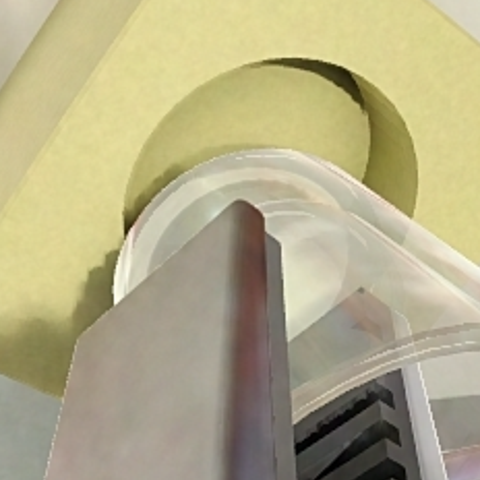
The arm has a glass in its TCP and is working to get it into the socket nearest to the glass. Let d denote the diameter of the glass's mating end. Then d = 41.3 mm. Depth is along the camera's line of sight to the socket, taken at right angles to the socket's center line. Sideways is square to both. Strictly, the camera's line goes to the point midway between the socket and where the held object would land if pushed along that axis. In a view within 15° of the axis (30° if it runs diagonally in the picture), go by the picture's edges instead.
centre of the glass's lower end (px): (249,273)
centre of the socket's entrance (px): (277,207)
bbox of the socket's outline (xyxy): [123, 58, 418, 340]
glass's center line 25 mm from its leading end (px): (312,377)
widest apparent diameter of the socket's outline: 309 px
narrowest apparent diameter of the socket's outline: 265 px
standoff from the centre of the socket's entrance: 3 mm
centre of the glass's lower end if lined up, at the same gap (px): (285,218)
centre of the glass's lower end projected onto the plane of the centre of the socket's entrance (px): (242,261)
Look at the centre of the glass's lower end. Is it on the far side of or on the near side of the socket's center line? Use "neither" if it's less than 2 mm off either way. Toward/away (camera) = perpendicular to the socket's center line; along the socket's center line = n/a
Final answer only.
far side
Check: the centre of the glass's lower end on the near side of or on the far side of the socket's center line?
far side
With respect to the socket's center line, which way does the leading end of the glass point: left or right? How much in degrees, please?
0°
